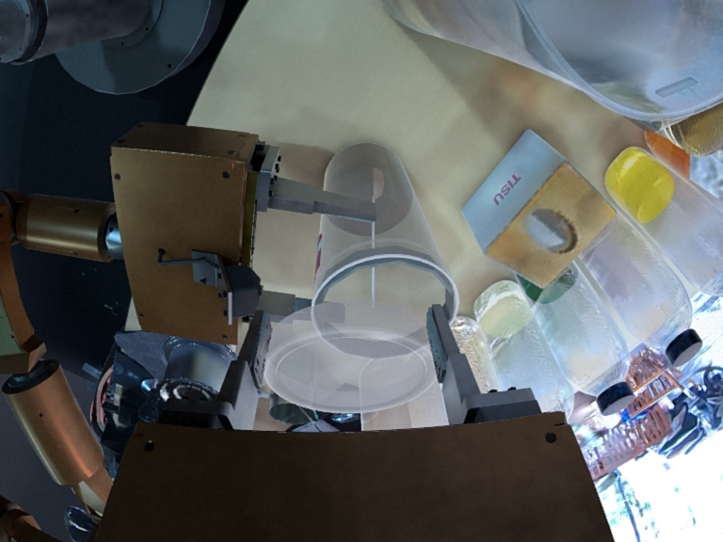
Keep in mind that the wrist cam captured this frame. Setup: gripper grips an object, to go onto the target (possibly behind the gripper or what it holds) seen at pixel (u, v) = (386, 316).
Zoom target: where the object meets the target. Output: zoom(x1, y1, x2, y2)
zoom(190, 140, 520, 470)
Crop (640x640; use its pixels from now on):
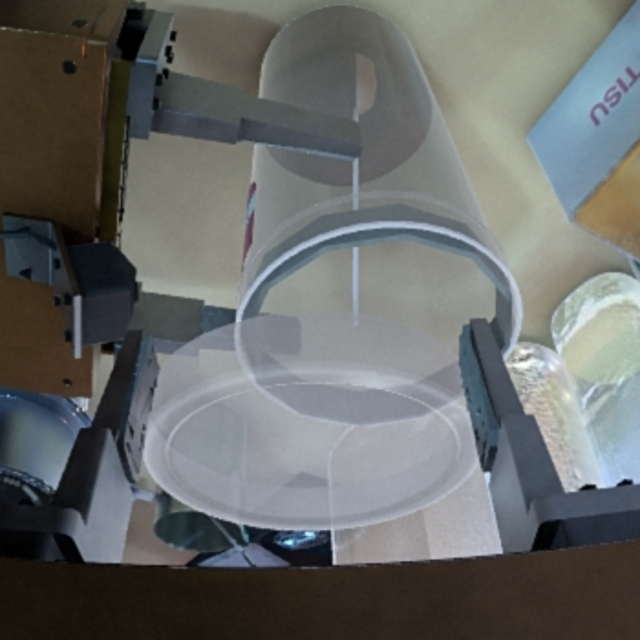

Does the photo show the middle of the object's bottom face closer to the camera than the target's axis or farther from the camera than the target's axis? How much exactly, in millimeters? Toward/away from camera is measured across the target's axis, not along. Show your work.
Leading end at (312, 416), target at (380, 342)
Gap along the axis ≈ 28.5 mm
Pushed straight on, it lands at (308, 345)
Its miss has a component of 3.9 px closer to the camera
Scale that way ≈ 2.09 px/mm
Offset = 3.9 / 2.09 = 1.9 mm
Answer: 1.9 mm closer

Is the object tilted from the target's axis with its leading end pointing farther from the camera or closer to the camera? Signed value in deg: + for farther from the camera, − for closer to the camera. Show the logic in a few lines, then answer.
Leading end at (312, 416)
10 mm back along its center line: (312, 445)
If it were straight, that would be at (313, 443)
The difference has a component of 1.9 px farther from the camera
At about 1.98 px/mm, that's 1.9 / 1.98 = 1.0 mm
Its rear end leans asin(1.0 / 10) = 6° that way, so its leading end points closer to the camera
Answer: -6

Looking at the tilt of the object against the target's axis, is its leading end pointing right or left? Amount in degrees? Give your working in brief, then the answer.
Leading end at (312, 416)
10 mm back along its center line: (312, 445)
If it were straight, that would be at (313, 443)
The difference has a component of 1.0 px left
At about 3.47 px/mm, that's 1.0 / 3.47 = 0.3 mm
Its rear end leans asin(0.3 / 10) = 2° that way, so its leading end points right
Answer: 2° right

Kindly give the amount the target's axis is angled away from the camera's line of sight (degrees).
48

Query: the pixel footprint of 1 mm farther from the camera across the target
2.1

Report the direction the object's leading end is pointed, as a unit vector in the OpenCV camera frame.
[-0.04, -0.71, 0.70]

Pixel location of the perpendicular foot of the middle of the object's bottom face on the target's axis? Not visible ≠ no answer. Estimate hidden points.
(390, 412)
